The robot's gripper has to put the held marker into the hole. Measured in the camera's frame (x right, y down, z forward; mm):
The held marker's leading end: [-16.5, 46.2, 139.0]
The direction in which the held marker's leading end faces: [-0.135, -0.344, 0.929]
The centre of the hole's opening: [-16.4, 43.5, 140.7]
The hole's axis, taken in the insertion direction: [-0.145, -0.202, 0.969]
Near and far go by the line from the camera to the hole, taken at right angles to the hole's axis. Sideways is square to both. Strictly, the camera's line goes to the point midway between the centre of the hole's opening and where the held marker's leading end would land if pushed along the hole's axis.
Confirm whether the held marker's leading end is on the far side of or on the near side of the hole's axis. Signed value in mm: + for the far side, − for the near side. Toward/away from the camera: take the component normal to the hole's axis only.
2
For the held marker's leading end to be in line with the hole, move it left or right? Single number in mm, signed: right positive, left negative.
1
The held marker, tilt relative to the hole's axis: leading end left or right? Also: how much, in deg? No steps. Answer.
1 degree right
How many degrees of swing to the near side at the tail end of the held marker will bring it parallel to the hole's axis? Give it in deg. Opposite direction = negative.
8
